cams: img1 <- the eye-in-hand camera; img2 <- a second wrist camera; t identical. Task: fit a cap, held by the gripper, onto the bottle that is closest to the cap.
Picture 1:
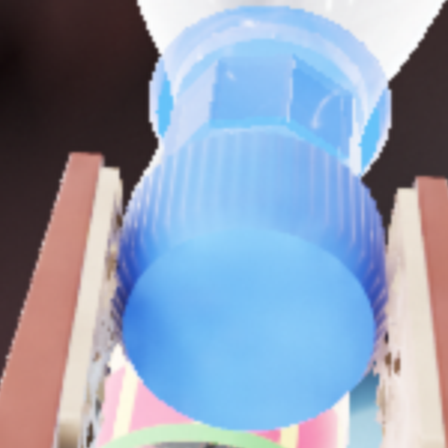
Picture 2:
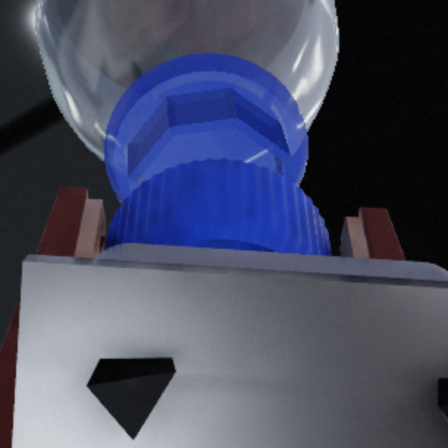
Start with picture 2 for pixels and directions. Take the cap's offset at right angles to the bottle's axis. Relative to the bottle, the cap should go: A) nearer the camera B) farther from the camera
A

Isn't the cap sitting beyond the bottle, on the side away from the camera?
Yes

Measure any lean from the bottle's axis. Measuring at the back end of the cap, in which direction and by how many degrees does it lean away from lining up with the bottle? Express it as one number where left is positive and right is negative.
+4°

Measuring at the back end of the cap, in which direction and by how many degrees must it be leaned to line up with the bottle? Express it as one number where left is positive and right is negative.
-4°

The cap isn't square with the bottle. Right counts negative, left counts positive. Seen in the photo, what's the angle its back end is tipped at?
4°

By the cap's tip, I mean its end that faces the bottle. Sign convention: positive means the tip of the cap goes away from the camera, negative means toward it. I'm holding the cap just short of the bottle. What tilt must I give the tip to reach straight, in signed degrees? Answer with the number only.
6

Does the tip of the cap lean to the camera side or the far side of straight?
It leans to the camera side, by 6°.
